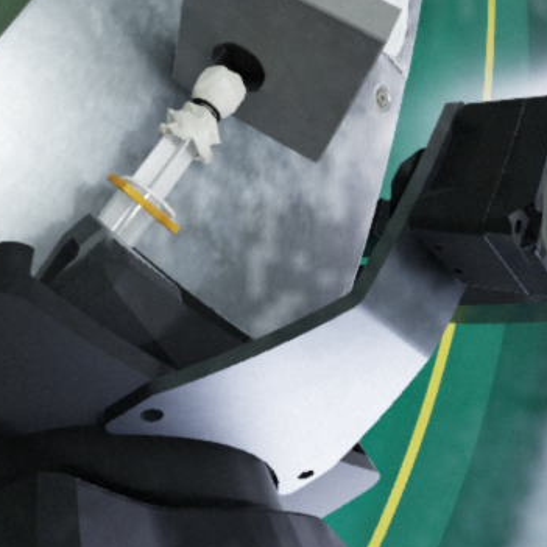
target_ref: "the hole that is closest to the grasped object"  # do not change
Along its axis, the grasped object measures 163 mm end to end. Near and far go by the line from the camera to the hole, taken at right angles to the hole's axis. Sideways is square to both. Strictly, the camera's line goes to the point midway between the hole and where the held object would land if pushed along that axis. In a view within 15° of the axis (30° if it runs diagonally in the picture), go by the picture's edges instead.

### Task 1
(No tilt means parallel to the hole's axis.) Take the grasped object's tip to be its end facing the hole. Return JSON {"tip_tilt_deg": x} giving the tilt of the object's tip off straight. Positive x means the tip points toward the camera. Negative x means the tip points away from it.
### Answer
{"tip_tilt_deg": 8}

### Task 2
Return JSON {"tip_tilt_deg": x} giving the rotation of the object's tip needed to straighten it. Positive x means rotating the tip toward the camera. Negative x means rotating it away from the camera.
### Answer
{"tip_tilt_deg": -8}

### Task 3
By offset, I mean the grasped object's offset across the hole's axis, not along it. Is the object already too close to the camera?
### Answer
No
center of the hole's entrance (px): (237, 67)
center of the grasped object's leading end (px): (231, 75)
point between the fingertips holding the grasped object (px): (99, 241)
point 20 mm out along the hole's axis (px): (211, 100)
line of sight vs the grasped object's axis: 61°
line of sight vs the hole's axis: 52°
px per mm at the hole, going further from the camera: 1.5
